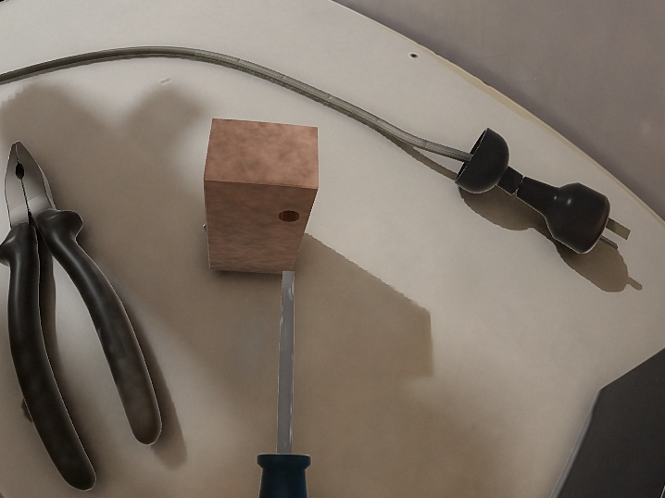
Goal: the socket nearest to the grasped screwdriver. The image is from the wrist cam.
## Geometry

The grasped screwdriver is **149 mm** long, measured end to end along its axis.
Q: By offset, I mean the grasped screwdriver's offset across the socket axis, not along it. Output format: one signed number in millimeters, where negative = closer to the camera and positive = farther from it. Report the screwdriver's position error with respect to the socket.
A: -6

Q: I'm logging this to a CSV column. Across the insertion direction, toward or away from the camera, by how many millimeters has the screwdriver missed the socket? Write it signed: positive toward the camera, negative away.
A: 6

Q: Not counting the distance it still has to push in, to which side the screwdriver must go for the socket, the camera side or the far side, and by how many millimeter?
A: To the far side, 6 mm.
